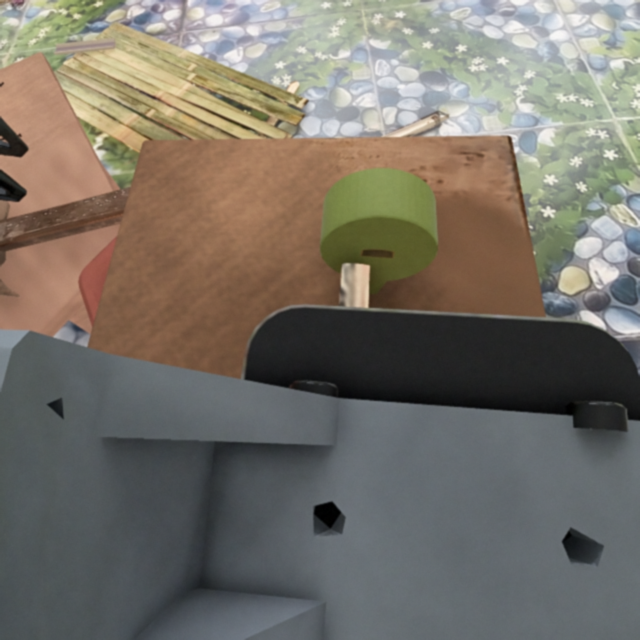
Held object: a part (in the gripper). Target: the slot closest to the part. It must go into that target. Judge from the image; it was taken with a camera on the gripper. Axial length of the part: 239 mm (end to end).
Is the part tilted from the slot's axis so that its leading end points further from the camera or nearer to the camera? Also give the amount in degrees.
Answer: 0°
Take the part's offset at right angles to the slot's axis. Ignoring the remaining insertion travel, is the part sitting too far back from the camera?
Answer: Yes.
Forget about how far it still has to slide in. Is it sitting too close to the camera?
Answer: No
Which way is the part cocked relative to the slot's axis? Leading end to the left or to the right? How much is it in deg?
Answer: 0°
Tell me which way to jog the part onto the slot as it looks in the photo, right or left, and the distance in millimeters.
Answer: Right, 9.6 millimeters
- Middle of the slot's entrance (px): (377, 253)
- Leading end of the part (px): (355, 266)
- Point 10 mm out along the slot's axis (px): (377, 273)
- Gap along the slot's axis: 2.3 mm
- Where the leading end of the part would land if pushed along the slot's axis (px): (355, 261)
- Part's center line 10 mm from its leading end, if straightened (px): (354, 285)
